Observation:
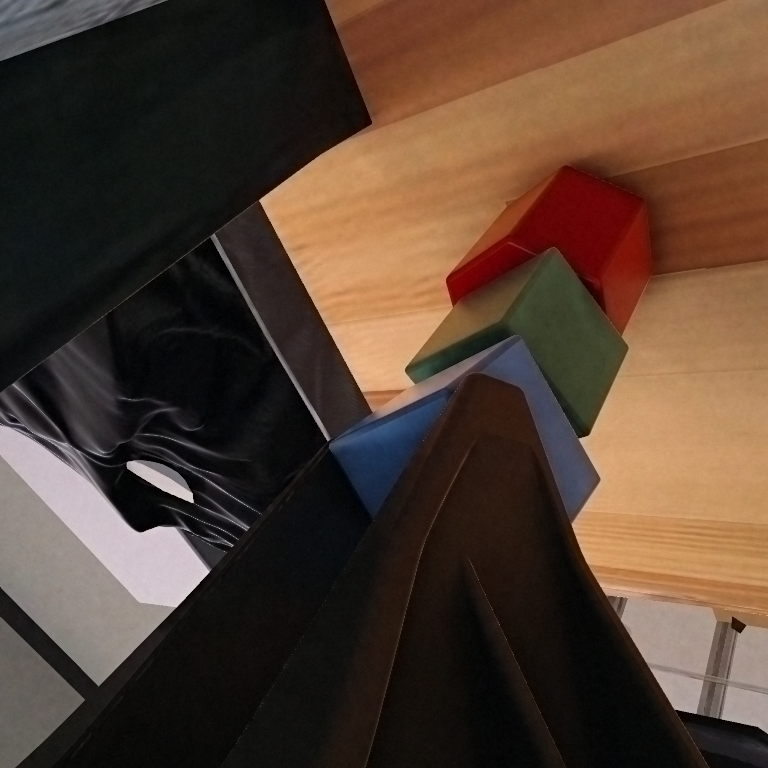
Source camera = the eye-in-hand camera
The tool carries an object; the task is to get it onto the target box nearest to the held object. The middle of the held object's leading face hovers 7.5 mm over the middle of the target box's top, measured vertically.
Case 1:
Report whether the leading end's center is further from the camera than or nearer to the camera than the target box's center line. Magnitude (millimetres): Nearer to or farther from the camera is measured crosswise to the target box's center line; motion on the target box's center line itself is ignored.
nearer, 2.4 mm

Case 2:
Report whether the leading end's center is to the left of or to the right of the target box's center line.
right

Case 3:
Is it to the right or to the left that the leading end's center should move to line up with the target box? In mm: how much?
left, 4.3 mm

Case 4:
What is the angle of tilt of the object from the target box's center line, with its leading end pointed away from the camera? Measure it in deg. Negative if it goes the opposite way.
14

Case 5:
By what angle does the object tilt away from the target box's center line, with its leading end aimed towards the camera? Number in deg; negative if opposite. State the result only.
-14

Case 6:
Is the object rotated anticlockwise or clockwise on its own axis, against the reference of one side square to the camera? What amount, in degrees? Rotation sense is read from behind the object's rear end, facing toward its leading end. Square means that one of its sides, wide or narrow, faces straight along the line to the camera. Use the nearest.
clockwise, 19°
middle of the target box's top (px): [490, 402]
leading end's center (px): [499, 431]
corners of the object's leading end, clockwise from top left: [407, 388], [520, 331], [604, 480], [481, 517]
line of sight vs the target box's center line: 47°
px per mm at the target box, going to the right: 5.0
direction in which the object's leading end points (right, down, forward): [0.54, -0.35, 0.76]
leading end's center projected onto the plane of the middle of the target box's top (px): [514, 406]
